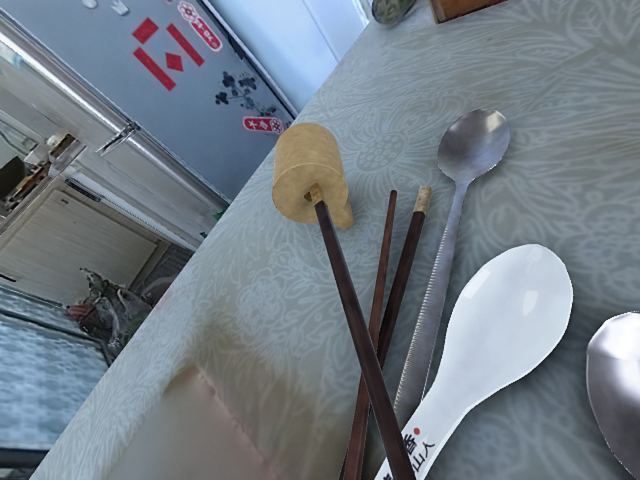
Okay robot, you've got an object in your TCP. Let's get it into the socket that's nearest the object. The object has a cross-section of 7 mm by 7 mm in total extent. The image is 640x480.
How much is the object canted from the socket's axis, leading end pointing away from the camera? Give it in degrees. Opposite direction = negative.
5.8
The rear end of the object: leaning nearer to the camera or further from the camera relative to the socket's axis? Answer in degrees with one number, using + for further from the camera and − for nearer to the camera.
-5.8
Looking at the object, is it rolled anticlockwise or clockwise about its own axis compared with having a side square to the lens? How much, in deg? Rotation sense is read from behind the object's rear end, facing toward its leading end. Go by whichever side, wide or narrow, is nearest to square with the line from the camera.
Unclear from this view: somewhere between 12.0 degrees anticlockwise and 41.0 degrees anticlockwise. A closer look or another angle would help.
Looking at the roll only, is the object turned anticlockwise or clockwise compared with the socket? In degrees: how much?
Unclear from this view: somewhere between 26.0 degrees clockwise and 3.0 degrees anticlockwise. A closer look or another angle would help.
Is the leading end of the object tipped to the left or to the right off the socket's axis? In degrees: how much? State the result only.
left, 6.1 degrees
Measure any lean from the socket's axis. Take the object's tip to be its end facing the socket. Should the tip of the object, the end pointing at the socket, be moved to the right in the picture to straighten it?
Yes
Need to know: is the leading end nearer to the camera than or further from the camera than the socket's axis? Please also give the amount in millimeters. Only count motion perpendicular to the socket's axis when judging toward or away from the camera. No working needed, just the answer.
nearer, 9 mm
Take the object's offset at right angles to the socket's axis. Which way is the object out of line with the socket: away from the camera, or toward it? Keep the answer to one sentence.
It is out of line toward the camera.
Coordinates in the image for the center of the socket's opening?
[310, 196]
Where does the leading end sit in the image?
[315, 187]
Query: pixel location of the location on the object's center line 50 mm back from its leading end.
[329, 235]
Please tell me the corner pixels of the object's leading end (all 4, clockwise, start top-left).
[307, 187], [316, 181], [322, 188], [314, 194]
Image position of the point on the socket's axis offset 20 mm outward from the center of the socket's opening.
[311, 216]
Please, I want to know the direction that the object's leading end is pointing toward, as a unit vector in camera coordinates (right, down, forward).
[-0.17, -0.64, 0.75]
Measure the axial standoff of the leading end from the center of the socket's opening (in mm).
2 mm
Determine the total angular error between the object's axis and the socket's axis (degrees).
8.4 degrees
